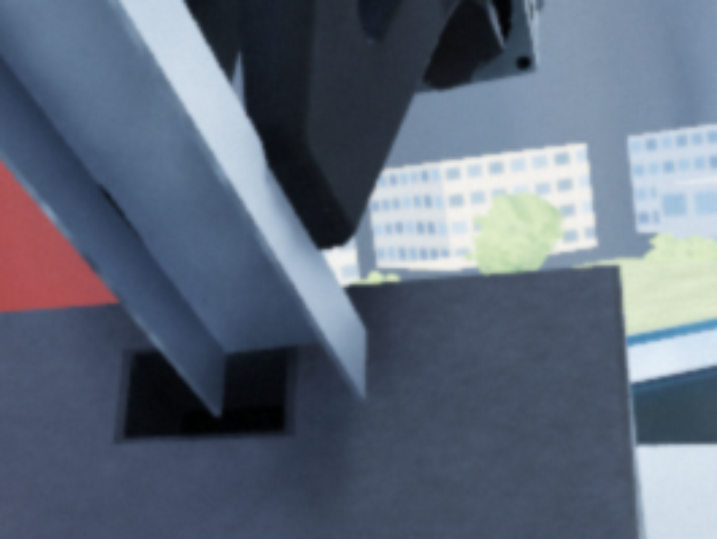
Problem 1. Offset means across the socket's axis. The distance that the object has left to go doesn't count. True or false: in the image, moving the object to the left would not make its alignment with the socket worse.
True
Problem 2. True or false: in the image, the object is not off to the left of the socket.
True
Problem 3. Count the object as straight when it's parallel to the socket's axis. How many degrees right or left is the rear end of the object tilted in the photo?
3° left.
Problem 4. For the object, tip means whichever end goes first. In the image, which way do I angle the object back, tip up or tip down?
Tip up
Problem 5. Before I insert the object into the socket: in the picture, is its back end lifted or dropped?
Lifted
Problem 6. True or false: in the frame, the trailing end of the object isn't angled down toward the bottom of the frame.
True
